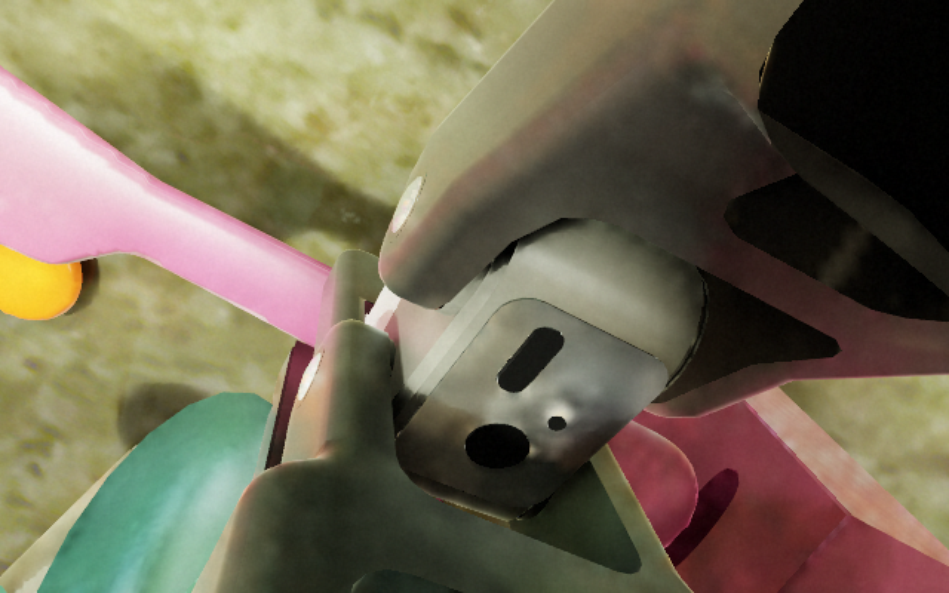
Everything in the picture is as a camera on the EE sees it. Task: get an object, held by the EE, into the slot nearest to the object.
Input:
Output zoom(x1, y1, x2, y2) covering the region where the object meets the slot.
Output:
zoom(610, 363, 840, 593)
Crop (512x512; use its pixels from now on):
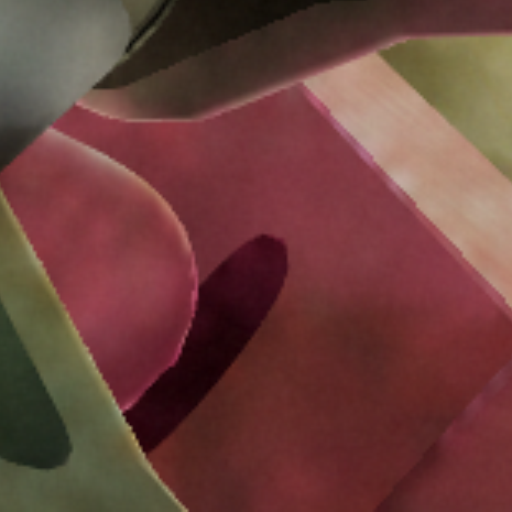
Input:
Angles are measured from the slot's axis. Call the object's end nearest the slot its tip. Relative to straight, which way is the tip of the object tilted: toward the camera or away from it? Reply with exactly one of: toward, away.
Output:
toward
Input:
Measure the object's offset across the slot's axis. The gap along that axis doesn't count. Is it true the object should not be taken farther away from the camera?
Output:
No
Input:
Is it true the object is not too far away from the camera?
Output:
Yes
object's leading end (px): (165, 369)
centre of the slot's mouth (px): (193, 350)
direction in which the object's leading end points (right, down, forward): [0.84, 0.51, 0.18]
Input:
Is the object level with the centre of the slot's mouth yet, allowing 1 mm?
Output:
no
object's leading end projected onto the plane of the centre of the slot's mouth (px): (252, 411)
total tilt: 8°
